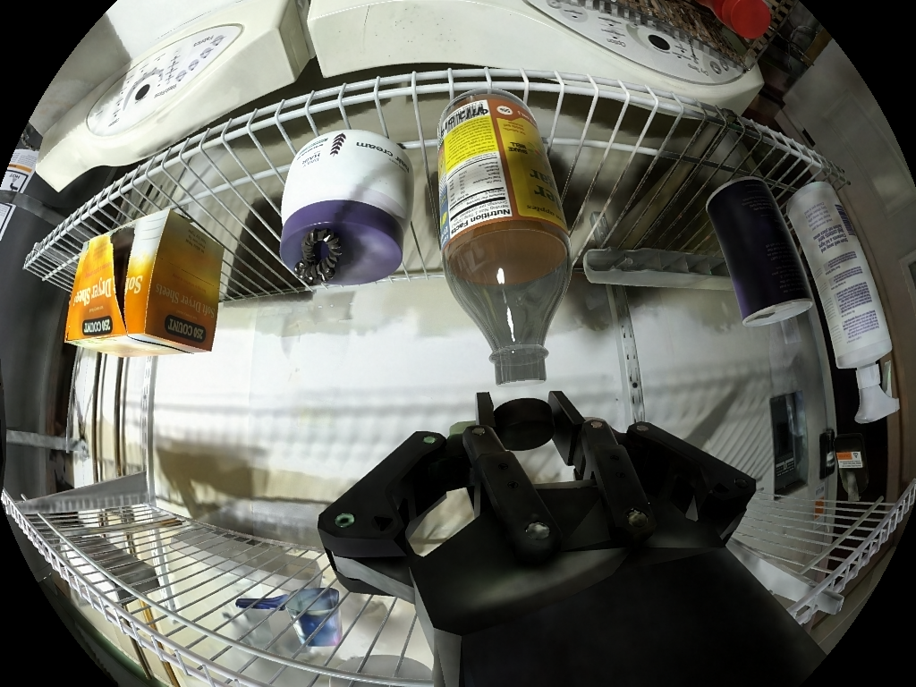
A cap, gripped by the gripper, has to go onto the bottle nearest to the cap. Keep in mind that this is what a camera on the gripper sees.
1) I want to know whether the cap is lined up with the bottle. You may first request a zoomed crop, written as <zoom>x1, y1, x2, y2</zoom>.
<zoom>480, 330, 590, 440</zoom>
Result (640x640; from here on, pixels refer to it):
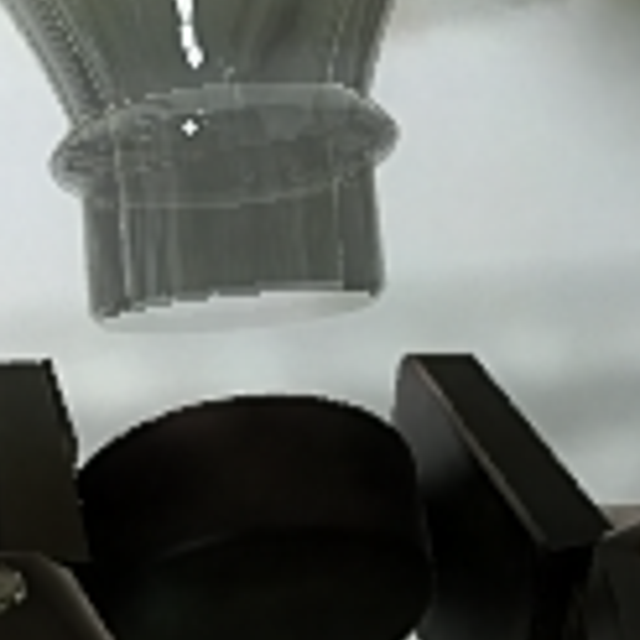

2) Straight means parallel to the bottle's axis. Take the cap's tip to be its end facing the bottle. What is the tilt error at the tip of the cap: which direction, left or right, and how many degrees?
Left, 4°

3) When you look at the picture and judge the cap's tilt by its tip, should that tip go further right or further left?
The tip should go further right.

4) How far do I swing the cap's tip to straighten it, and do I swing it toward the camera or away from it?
30°, toward the camera

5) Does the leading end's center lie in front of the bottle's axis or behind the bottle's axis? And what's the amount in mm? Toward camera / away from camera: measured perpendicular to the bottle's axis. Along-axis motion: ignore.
Unclear from this view: somewhere between 2.0 mm in front and 13.0 mm behind. I'd look again from closer, or from another side.
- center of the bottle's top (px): (237, 316)
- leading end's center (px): (239, 496)
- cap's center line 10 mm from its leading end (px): (253, 597)
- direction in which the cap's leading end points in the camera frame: [-0.01, -0.70, 0.71]
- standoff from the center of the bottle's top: 14.5 mm
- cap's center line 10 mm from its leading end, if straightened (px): (246, 613)
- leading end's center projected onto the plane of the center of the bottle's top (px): (228, 327)
